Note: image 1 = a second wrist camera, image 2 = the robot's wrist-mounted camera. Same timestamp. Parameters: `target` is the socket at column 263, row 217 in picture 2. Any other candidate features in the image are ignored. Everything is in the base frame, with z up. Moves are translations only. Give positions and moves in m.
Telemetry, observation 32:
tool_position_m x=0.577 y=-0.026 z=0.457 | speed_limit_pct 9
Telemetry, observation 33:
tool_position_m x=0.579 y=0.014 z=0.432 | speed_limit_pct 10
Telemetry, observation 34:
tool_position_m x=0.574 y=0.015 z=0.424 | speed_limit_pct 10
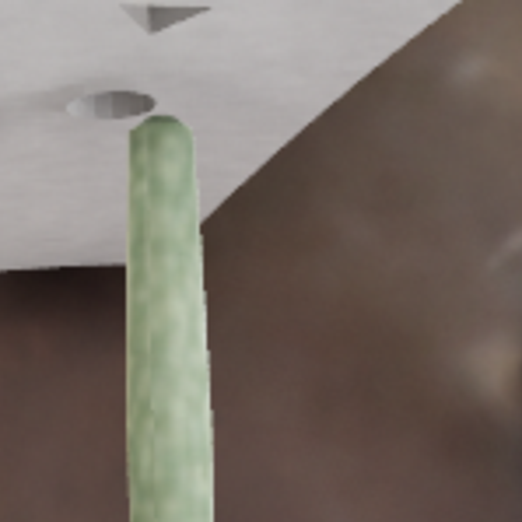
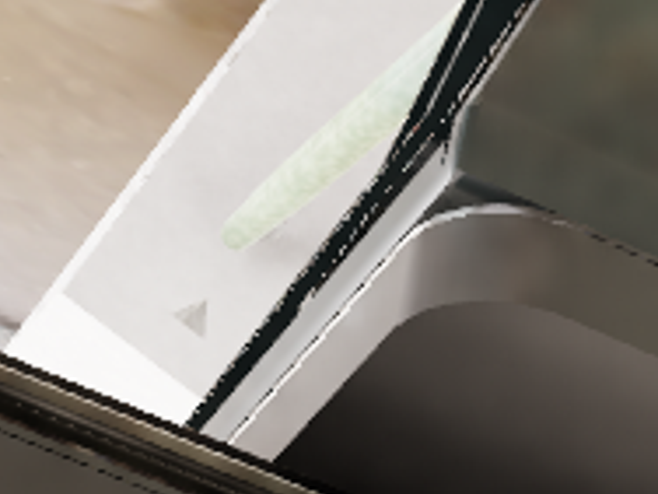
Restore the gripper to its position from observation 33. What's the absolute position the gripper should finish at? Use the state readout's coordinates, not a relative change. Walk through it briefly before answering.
Now at x=0.574 y=0.015 z=0.424
Move by x=0.005 y=-0.001 z=0.008
x: 0.574 + 0.005 = 0.579
y: 0.015 - 0.001 = 0.014
z: 0.424 + 0.008 = 0.432
=> x=0.579 y=0.014 z=0.432
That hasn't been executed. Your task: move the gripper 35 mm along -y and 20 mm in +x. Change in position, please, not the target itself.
x=0.020 y=-0.035 z=0.000
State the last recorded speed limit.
10%
